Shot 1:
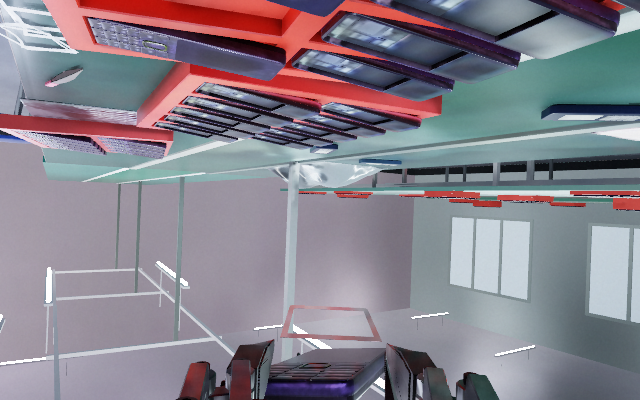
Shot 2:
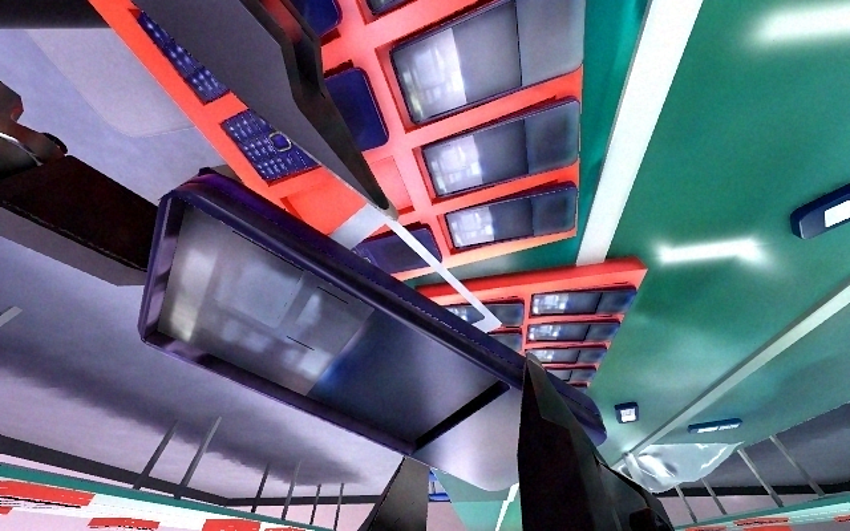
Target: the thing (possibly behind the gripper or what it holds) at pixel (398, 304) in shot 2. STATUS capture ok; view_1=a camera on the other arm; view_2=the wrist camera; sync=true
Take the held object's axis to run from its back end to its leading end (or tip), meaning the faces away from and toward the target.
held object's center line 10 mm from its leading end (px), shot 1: [328, 377]
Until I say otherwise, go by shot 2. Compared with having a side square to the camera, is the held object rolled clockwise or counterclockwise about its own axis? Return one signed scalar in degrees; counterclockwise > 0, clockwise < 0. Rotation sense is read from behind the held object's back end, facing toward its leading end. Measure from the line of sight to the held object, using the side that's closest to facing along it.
-24.0
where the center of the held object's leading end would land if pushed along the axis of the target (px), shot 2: [398, 305]
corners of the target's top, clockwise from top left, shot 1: [289, 304], [367, 307], [382, 342], [279, 338]
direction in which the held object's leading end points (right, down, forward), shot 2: [0.06, -0.50, 0.87]
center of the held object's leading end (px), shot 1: [327, 358]
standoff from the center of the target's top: 21.1 mm
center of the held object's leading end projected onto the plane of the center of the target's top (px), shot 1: [329, 320]
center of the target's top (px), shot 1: [329, 320]
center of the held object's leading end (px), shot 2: [394, 357]
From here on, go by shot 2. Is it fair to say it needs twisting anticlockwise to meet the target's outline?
No
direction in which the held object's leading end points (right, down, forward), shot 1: [-0.04, -0.98, 0.21]
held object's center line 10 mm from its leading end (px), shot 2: [388, 386]
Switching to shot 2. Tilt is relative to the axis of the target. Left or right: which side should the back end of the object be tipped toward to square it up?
Right
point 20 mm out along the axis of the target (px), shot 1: [328, 356]
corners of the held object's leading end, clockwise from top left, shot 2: [206, 157], [599, 400], [489, 459], [167, 311]
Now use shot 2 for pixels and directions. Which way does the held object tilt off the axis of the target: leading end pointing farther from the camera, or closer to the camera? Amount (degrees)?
farther, 11.6°
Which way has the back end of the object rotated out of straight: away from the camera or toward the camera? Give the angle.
Toward the camera, 11.6°
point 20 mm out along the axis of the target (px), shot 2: [394, 354]
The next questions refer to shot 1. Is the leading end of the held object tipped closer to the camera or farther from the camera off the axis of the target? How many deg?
farther, 11.9°
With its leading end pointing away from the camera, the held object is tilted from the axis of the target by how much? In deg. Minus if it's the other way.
11.9
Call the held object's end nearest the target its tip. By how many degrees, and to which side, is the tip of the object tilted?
4.7° to the left
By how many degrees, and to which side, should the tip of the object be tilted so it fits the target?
4.7° to the right
